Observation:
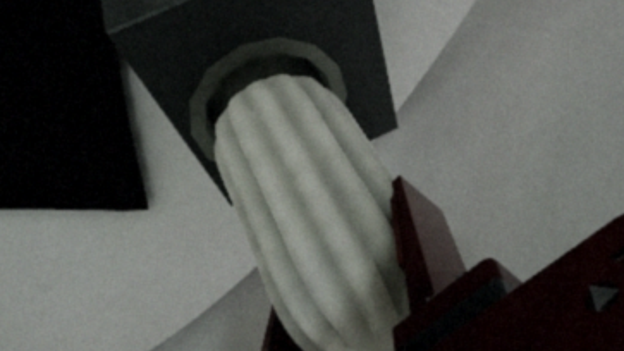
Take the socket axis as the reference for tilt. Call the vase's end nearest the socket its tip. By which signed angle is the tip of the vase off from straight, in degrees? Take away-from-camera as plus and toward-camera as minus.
-9°
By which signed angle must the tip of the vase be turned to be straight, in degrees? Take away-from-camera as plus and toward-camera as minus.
+9°
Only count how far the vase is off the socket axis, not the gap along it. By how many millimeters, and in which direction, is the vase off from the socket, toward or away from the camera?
4.6 mm toward the camera
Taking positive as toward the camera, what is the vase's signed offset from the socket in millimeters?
+4.6 mm
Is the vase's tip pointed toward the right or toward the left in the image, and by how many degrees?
Toward the left, 2°
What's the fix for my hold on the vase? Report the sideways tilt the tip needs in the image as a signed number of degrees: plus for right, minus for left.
2°
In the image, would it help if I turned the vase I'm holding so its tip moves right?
Yes
